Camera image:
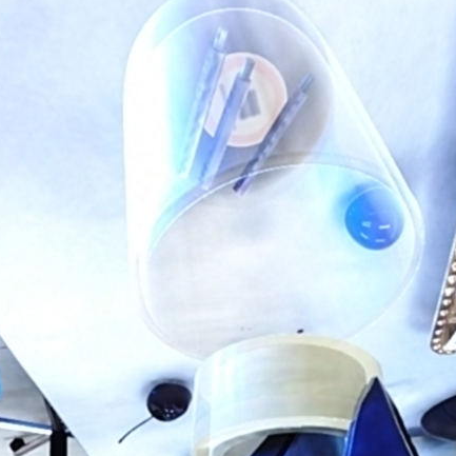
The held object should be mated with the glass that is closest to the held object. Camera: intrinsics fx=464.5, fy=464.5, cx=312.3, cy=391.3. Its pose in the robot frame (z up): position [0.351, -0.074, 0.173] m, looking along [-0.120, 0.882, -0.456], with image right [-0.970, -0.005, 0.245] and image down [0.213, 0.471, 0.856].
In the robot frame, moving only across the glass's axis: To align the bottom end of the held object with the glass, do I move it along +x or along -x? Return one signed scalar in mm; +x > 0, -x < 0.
-6
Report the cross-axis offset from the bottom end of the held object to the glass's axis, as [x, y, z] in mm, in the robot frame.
[-6.3, 8.3, 0.0]
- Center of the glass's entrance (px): [285, 287]
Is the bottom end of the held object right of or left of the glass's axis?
Left
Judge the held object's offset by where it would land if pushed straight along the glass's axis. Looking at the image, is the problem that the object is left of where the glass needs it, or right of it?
It's left of it.
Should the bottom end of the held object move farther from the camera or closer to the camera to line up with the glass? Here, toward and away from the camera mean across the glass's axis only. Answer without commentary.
Farther
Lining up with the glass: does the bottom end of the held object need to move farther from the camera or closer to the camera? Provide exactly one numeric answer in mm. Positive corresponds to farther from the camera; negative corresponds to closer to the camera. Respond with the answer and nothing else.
9
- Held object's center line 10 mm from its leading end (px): [291, 425]
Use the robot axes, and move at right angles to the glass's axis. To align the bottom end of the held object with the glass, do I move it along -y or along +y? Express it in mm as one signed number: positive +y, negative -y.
8
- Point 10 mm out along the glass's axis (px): [294, 316]
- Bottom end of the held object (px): [290, 384]
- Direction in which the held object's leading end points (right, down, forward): [-0.06, -0.90, 0.44]
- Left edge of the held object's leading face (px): [199, 393]
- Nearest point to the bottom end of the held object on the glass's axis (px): [317, 395]
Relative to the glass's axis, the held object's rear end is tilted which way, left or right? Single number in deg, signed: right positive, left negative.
-10.8
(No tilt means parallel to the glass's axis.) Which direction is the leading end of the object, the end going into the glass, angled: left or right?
right
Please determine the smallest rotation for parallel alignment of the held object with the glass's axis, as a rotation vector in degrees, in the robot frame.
[2, -11, 0]
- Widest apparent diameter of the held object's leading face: 187 px
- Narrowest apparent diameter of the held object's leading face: 87 px
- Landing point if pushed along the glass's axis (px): [260, 270]
